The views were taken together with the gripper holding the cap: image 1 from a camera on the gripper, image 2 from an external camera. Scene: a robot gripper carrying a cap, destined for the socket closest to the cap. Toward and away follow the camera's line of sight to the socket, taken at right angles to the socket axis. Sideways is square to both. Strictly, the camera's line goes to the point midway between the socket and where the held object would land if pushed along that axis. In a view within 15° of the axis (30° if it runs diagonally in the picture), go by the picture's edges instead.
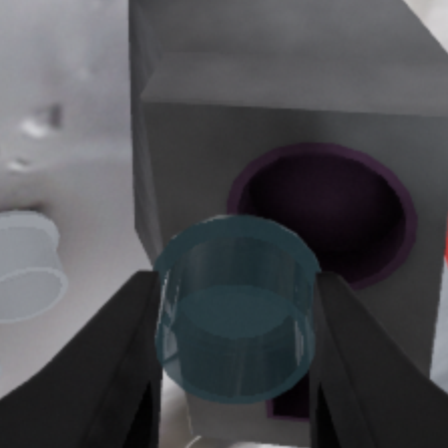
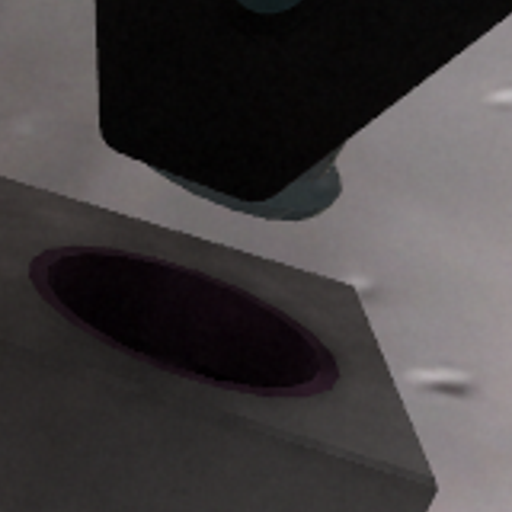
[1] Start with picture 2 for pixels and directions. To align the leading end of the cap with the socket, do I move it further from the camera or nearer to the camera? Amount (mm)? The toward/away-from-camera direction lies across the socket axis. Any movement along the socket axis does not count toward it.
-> 9.2 mm nearer
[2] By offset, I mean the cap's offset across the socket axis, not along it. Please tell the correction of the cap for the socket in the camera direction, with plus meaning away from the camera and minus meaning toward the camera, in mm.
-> -9.2 mm
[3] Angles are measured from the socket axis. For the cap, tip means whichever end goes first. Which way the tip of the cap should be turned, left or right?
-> It should be turned to the right.
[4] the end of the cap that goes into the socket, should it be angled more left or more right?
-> right
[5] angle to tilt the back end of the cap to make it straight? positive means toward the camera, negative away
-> -9.6°
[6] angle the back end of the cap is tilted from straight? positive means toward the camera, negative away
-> +9.6°
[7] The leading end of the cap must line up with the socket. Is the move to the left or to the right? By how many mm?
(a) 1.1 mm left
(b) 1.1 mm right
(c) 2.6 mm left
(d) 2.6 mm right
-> d
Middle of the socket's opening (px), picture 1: x=320, y=222
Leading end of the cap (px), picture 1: x=237, y=284
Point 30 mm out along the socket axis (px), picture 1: x=287, y=383
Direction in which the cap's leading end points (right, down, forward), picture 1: [0.03, -0.45, 0.89]
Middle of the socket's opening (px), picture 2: x=181, y=316
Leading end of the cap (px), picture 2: x=213, y=145
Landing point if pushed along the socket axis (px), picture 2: x=165, y=274
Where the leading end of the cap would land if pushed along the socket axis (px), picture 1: x=255, y=224
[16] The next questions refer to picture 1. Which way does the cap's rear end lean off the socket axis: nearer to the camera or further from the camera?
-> Nearer
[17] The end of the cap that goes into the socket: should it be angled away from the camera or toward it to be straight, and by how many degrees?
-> Toward the camera, 8.5°
